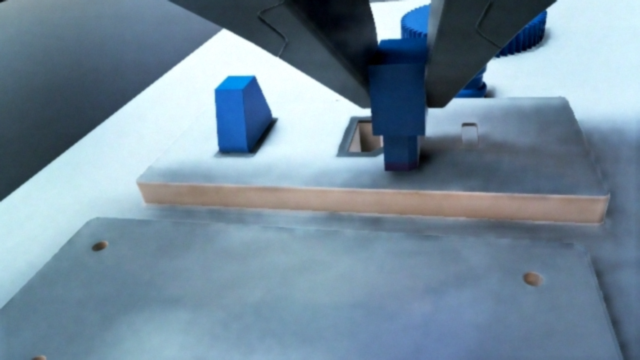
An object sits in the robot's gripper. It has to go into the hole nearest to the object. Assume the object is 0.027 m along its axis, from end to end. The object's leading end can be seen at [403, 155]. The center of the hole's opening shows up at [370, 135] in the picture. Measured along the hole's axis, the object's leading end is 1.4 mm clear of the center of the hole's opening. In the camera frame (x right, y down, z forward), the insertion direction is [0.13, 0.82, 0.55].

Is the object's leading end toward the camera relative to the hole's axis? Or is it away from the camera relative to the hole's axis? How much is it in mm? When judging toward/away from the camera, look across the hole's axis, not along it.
toward, 14.2 mm
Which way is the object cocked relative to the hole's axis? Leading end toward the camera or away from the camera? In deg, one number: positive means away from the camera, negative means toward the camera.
-4
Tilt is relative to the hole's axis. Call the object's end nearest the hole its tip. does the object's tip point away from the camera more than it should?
no
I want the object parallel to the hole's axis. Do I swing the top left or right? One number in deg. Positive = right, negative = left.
0
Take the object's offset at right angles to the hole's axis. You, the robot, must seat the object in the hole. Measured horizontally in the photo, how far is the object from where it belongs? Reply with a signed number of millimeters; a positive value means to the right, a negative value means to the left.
+8.6 mm
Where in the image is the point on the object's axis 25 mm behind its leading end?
[401, 57]
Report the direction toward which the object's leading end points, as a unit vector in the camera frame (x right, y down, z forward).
[0.12, 0.86, 0.50]
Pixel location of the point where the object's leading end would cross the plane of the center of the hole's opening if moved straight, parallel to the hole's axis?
[404, 159]
